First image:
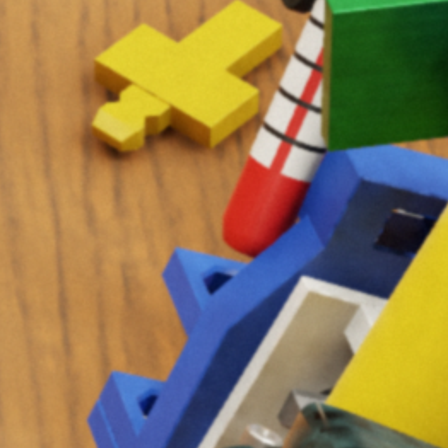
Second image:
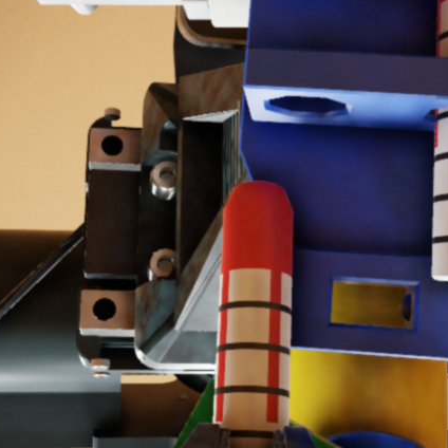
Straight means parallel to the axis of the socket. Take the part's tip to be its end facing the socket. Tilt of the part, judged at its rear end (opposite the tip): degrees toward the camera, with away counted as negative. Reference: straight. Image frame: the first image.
-13°

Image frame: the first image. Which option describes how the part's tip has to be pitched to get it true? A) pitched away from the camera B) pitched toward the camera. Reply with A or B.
A

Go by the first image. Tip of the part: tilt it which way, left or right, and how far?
5° to the left

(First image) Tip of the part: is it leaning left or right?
Right.

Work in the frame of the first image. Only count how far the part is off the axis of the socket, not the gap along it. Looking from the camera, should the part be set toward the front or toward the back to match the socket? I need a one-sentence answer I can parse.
It should be set toward the back.

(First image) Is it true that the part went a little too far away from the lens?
No

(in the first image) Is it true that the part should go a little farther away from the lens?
Yes

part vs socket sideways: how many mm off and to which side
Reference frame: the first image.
2.1 mm, left
